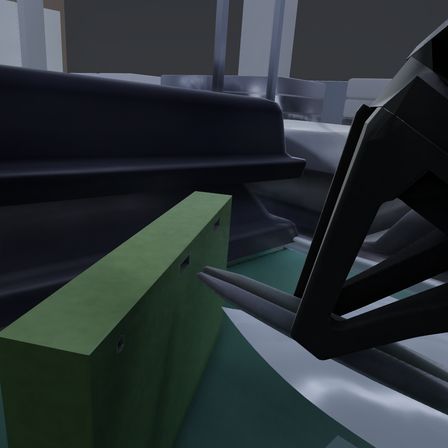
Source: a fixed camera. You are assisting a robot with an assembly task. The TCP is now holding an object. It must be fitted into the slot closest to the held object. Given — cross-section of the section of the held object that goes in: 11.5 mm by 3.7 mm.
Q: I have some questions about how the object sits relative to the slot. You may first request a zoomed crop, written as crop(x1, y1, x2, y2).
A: crop(170, 200, 360, 390)
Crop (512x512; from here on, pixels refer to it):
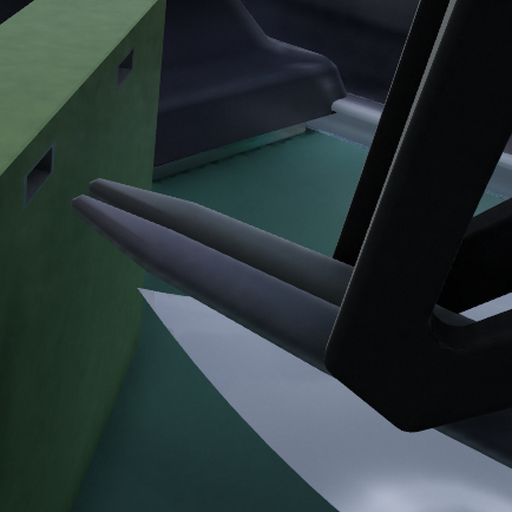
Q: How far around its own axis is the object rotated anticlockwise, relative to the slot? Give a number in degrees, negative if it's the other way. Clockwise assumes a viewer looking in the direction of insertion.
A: 7.5
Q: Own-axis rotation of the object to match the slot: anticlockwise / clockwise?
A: Clockwise
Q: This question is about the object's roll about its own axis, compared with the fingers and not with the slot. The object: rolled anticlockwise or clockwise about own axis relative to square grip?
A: Anticlockwise
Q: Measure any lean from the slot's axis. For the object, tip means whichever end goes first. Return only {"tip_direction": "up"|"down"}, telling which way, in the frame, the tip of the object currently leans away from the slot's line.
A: {"tip_direction": "up"}
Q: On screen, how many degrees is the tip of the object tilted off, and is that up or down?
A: 16.4°, up
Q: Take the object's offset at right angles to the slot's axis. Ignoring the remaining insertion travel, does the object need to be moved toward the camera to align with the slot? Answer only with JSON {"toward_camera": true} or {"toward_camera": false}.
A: {"toward_camera": false}
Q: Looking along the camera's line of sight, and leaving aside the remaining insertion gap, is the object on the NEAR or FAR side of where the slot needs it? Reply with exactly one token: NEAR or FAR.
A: NEAR
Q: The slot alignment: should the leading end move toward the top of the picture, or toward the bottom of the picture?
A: Up
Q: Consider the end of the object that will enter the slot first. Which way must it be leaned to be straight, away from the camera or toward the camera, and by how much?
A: Away from the camera, 3.3°
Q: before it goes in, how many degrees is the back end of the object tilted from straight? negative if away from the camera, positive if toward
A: -3.3°
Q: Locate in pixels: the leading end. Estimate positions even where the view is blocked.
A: (78, 191)
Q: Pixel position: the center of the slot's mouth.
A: (39, 174)
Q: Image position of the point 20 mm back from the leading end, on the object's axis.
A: (204, 252)
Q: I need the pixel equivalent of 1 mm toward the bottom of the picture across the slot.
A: 6.8
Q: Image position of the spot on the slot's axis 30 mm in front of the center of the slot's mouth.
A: (239, 205)
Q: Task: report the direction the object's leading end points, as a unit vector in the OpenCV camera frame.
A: [-0.90, -0.41, 0.15]
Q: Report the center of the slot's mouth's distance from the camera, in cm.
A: 15.8 cm
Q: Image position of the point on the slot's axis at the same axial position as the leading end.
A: (85, 181)
